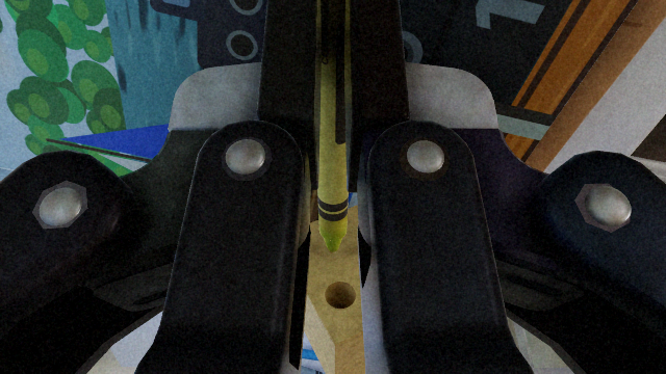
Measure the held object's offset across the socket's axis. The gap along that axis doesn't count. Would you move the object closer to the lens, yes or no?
Yes
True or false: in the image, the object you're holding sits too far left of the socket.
True
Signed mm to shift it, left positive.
-2.3 mm
